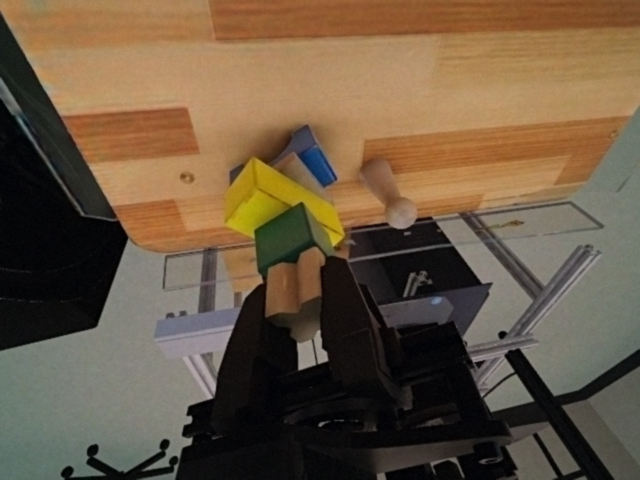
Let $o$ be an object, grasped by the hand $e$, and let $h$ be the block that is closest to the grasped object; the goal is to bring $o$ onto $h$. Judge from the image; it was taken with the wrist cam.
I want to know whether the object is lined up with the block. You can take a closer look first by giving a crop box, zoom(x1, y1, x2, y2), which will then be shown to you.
zoom(210, 170, 380, 340)
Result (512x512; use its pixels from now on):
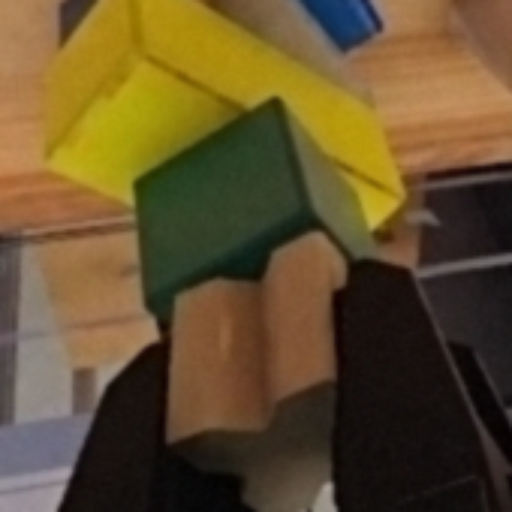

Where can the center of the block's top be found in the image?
(276,312)

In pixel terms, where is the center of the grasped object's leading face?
(290,310)

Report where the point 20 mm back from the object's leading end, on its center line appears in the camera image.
(295,426)

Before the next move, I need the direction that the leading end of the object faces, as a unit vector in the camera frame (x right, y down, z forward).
[-0.06, -0.69, 0.72]

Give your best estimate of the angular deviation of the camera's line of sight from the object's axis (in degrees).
50°

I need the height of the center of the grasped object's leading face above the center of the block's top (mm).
3.3 mm

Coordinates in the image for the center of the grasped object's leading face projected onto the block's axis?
(280,329)

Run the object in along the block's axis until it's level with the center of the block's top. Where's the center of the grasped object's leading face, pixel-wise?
(286,293)

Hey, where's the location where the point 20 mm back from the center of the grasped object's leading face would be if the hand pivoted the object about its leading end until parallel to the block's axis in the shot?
(317,422)

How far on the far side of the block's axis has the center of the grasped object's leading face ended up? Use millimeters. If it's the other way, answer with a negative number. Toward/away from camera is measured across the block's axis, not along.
-3.8

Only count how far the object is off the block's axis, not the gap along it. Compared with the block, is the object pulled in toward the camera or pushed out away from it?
Pulled in

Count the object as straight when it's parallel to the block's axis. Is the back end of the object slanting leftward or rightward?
It slants leftward.

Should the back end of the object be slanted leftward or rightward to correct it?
It should be slanted rightward.

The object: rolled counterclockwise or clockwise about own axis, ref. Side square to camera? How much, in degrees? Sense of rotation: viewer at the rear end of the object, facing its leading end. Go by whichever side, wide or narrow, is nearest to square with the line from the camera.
counterclockwise, 31°

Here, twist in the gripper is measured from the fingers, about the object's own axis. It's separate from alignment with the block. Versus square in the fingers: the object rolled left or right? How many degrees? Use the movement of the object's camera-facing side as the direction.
0°

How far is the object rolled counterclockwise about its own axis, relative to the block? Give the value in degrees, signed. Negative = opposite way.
+1

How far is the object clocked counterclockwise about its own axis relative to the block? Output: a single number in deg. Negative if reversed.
+1
